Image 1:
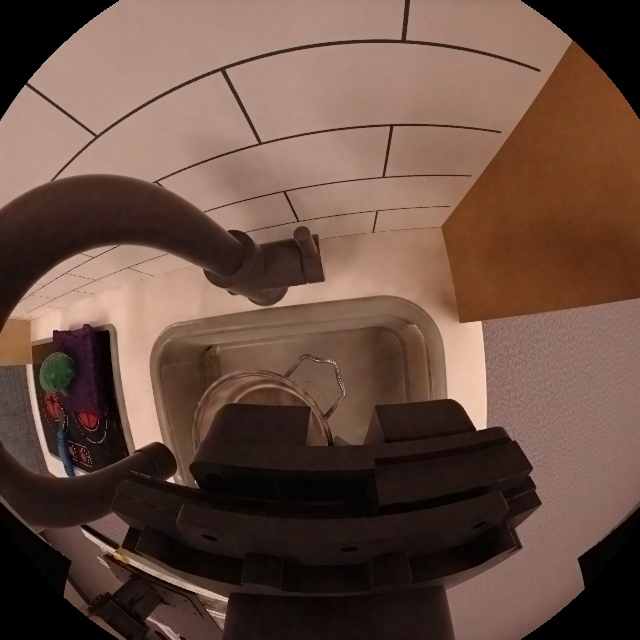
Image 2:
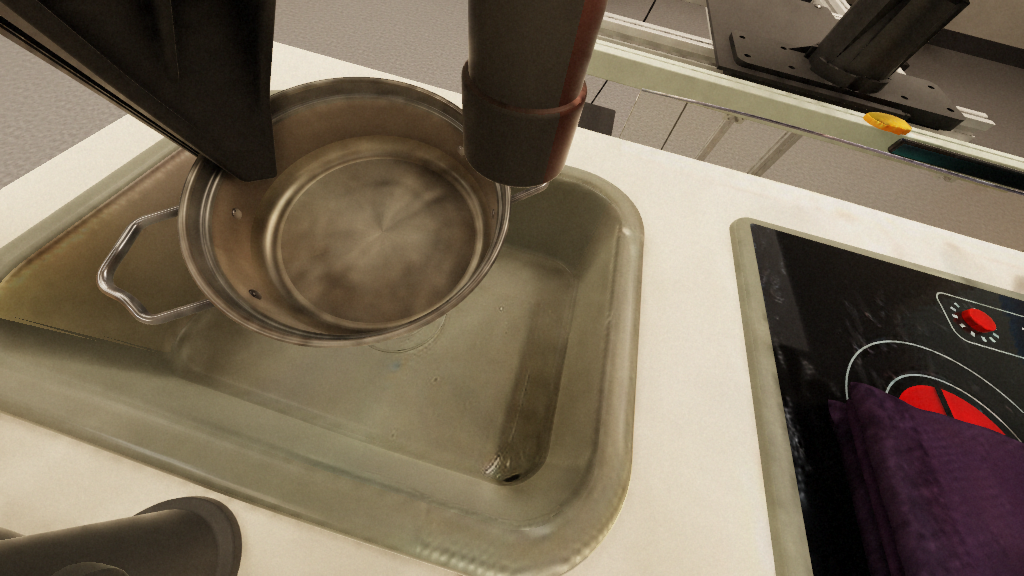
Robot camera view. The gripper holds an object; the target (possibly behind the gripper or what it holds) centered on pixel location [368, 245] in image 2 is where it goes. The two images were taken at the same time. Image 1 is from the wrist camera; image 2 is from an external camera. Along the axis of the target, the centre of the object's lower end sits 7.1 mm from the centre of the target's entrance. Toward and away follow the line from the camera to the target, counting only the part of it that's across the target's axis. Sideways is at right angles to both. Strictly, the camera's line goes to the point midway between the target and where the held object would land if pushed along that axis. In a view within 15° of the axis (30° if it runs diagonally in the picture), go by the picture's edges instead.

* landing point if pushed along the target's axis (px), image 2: (387, 244)
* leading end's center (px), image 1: (271, 439)
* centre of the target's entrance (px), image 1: (282, 431)
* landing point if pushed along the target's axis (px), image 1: (274, 435)
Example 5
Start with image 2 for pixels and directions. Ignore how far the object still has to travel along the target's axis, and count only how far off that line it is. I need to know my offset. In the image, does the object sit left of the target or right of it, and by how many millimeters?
Right of it, 7.6 mm
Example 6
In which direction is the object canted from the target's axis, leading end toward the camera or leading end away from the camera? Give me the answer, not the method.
away
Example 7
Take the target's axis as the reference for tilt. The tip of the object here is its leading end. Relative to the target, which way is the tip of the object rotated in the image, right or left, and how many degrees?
Right, 4 degrees
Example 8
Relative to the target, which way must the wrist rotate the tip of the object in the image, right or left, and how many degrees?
Left, 4 degrees
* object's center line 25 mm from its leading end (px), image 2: (364, 197)
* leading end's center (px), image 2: (383, 233)
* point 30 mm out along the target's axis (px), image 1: (271, 447)
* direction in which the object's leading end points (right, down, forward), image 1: [0.20, 0.21, 0.96]
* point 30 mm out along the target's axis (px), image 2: (342, 193)
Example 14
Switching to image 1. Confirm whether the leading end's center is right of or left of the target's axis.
left
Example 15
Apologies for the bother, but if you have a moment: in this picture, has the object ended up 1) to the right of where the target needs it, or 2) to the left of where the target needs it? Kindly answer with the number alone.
2
